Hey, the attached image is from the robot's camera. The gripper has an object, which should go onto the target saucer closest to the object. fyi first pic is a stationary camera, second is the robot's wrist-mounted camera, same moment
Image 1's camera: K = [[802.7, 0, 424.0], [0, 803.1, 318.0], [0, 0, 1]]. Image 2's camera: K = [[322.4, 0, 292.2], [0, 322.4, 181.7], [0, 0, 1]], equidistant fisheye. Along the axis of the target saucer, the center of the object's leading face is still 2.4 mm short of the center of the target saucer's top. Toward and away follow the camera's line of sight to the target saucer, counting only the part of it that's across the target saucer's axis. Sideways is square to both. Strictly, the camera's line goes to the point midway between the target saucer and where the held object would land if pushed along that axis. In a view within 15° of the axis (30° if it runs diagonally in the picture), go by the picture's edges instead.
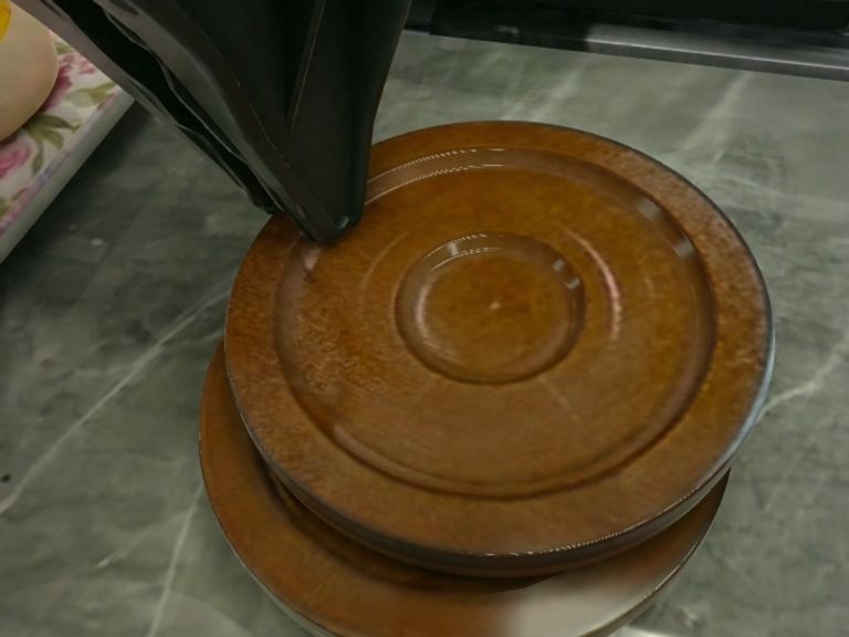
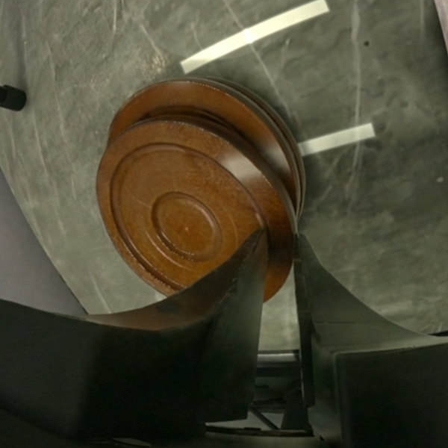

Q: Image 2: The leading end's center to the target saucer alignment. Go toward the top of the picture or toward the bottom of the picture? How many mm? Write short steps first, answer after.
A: Leading end at (191, 220), target saucer at (186, 192)
Gap along the axis ≈ 2.4 mm
Pushed straight on, it lands at (193, 217)
Its miss has a component of 22.4 px toward the bottom of the picture
Scale that way ≈ 1.94 px/mm
Offset = 22.4 / 1.94 = 11.5 mm
Answer: 11.5 mm up

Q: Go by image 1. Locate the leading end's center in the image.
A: (491, 327)

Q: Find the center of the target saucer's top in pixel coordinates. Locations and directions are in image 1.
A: (460, 383)

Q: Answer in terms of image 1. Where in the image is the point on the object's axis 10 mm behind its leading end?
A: (491, 299)

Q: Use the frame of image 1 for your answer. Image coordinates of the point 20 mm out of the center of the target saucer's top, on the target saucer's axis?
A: (456, 328)

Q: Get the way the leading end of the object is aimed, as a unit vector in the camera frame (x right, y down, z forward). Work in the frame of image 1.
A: [0.07, 0.60, 0.80]

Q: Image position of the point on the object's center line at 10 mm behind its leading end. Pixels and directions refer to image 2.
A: (182, 230)

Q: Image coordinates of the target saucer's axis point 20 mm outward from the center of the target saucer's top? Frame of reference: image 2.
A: (166, 212)

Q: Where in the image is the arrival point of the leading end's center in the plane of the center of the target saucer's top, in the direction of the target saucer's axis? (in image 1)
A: (491, 333)

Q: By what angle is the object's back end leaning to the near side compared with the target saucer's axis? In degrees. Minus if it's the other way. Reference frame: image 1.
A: 0
